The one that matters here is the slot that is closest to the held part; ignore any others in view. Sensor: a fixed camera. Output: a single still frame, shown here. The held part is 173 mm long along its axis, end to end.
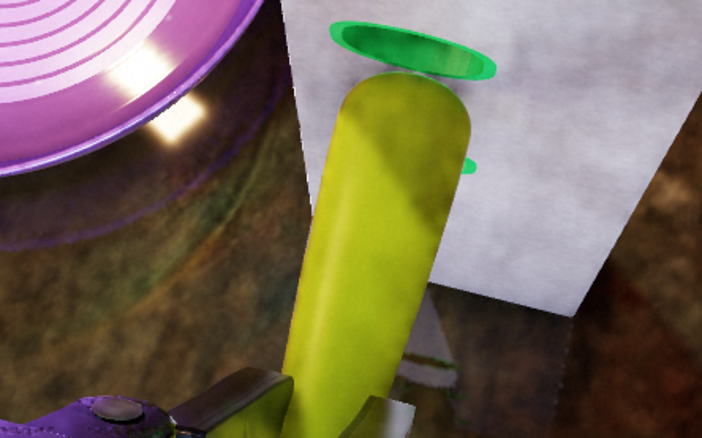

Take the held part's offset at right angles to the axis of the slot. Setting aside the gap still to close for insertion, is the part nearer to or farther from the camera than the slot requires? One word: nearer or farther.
farther
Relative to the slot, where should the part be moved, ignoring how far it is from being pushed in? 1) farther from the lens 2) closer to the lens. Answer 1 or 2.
2
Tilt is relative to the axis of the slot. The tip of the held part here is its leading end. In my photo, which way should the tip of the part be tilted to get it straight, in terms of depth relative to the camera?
Toward the camera
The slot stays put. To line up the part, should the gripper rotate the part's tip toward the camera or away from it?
Rotate the tip 7° toward the camera.
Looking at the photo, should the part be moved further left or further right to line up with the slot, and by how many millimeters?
Further left, 2 mm
